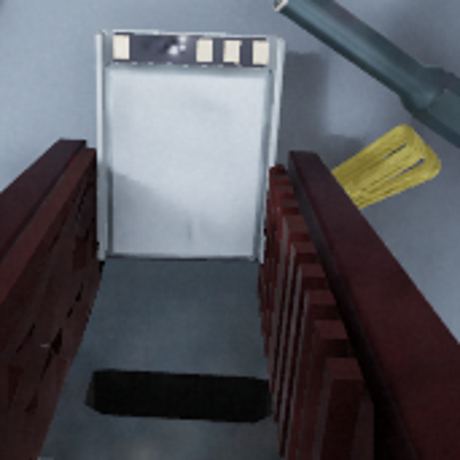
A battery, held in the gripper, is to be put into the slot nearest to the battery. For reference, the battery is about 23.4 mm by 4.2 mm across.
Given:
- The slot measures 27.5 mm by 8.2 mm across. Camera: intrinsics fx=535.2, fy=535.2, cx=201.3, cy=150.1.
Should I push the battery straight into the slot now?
No. Swing the battery's tail end 9° towards the camera, pivoting on its leading end. Twist it 3° clockwise, as seen from its tail end. Shift the battery 4.8 mm towards the camera. Then push it straight in.

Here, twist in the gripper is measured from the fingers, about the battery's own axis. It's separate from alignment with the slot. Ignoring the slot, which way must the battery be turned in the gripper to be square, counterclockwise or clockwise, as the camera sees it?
It must be turned clockwise in the gripper.

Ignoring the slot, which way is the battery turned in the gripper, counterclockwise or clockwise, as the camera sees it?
It's turned counterclockwise in the gripper.

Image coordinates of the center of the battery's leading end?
(183, 259)

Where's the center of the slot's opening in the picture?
(179, 395)

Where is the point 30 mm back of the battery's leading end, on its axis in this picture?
(190, 42)

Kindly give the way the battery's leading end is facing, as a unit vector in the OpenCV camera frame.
[-0.04, 0.96, 0.28]

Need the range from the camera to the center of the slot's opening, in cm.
8.8 cm

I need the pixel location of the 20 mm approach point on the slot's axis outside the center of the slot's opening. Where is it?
(183, 287)

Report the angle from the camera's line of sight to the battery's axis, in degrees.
63°

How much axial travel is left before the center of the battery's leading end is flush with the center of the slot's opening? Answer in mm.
21.0 mm

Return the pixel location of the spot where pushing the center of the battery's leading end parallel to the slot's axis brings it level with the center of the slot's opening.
(179, 369)

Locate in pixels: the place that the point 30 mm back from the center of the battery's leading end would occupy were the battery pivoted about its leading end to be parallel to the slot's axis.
(189, 47)
